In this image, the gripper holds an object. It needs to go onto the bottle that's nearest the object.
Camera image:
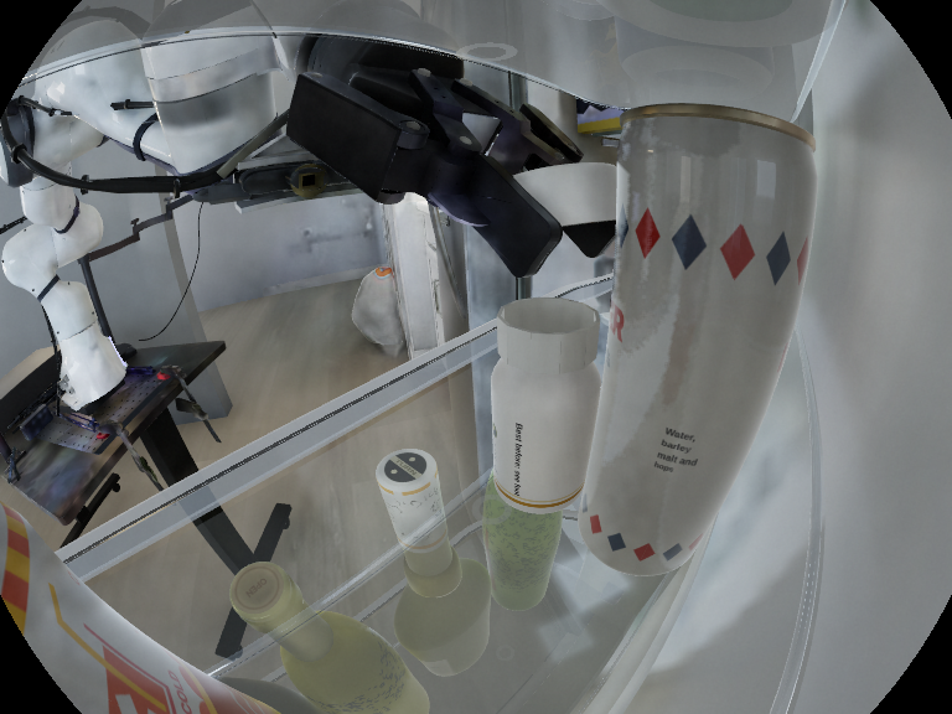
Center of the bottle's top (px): (548, 312)
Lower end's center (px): (566, 225)
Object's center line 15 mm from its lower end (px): (558, 184)
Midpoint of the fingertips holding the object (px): (586, 250)
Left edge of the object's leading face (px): (505, 234)
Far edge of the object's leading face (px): (566, 226)
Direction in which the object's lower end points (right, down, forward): [0.19, 0.94, 0.30]
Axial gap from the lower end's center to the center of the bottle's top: 31.2 mm
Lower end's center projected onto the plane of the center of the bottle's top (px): (563, 307)
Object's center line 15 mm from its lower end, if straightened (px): (566, 184)
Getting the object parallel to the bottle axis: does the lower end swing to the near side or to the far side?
Far side
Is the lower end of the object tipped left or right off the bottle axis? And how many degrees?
Right, 9.9°
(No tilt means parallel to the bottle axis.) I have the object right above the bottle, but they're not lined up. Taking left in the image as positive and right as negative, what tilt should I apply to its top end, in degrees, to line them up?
-9.9°
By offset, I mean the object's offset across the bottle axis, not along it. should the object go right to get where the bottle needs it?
no
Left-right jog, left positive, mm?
5.5 mm
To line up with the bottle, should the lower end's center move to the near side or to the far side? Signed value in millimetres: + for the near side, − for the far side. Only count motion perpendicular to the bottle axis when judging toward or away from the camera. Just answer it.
+6.5
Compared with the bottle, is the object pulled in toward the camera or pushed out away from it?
Pushed out
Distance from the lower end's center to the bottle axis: 8.5 mm
